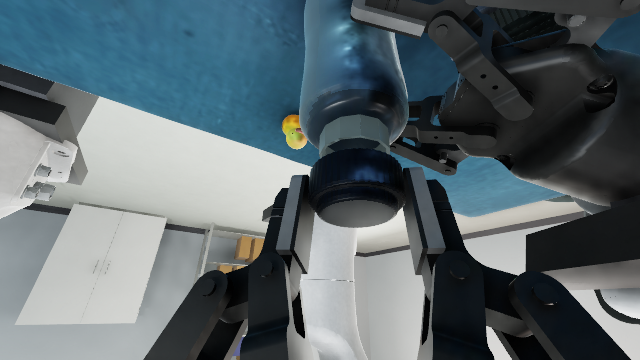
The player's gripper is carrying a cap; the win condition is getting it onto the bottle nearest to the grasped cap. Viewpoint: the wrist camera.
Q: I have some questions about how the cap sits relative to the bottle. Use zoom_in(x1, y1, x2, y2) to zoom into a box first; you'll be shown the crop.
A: zoom_in(280, 100, 430, 250)
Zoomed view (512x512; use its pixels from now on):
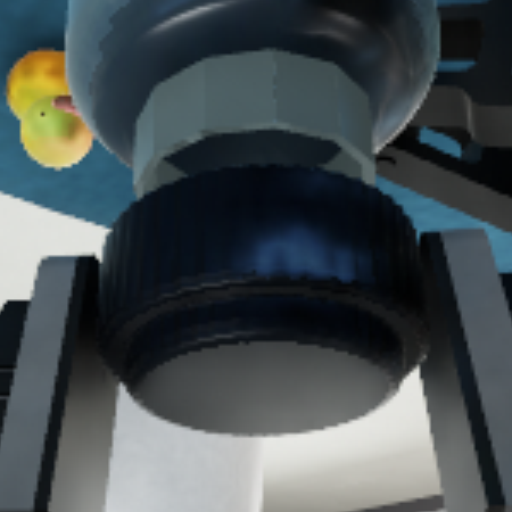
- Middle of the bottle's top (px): (253, 194)
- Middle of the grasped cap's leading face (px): (255, 255)
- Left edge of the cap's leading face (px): (104, 260)
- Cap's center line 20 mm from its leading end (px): (260, 394)
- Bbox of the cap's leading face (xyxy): [102, 160, 415, 324]
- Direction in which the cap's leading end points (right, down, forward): [0.04, -0.87, 0.50]
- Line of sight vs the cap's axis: 59°
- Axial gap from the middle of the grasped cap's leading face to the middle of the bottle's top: 13.4 mm
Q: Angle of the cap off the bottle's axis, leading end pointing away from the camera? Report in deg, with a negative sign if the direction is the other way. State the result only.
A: 4
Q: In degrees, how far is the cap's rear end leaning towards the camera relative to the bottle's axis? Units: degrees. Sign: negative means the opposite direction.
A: 4
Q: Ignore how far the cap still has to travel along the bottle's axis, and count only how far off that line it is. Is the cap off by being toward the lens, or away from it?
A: Toward the lens, 6.4 mm.
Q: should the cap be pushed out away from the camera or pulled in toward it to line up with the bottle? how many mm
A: pushed out away from the camera, 6.4 mm
